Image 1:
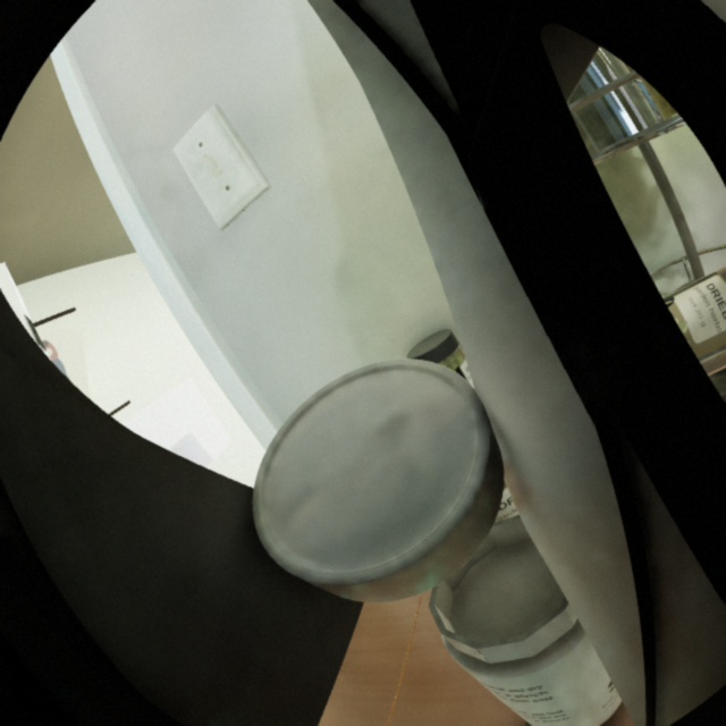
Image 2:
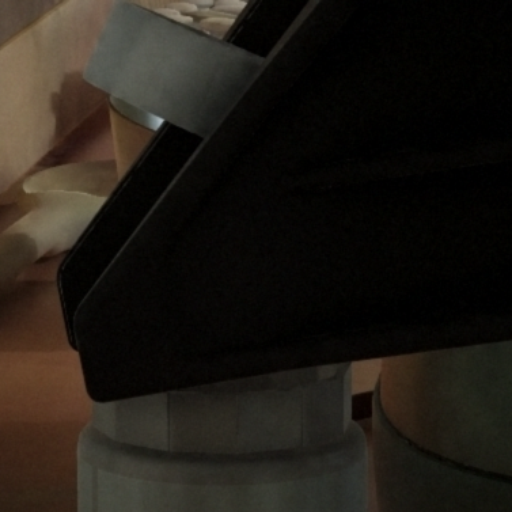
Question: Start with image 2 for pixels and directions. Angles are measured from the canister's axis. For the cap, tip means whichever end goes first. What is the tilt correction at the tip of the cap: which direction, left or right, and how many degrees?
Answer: Right, 24°
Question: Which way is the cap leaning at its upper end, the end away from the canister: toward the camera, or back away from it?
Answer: Back away from it
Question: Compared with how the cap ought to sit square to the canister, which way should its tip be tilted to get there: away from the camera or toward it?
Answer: Away from the camera
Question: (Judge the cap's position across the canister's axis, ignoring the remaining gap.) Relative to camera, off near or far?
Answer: Near
